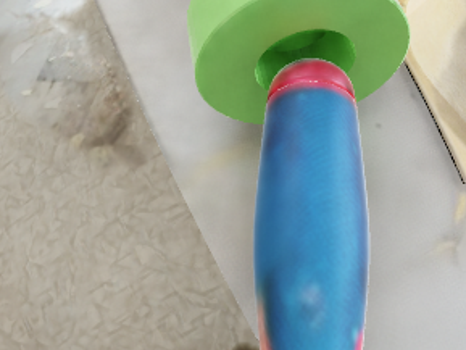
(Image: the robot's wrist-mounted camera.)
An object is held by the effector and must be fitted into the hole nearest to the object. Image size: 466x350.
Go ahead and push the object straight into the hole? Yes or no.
No. Tilt the object's tail end 13 degrees right and 7 degrees to the far side, pivoting on its leading end. Then push it straight in.
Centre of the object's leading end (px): [311, 79]
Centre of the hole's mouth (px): [306, 65]
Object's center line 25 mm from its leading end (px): [311, 146]
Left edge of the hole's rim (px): [257, 81]
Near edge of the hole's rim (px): [295, 32]
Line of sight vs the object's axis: 49 degrees
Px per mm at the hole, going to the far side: 1.9
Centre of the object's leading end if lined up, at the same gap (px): [311, 79]
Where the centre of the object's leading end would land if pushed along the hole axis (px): [306, 64]
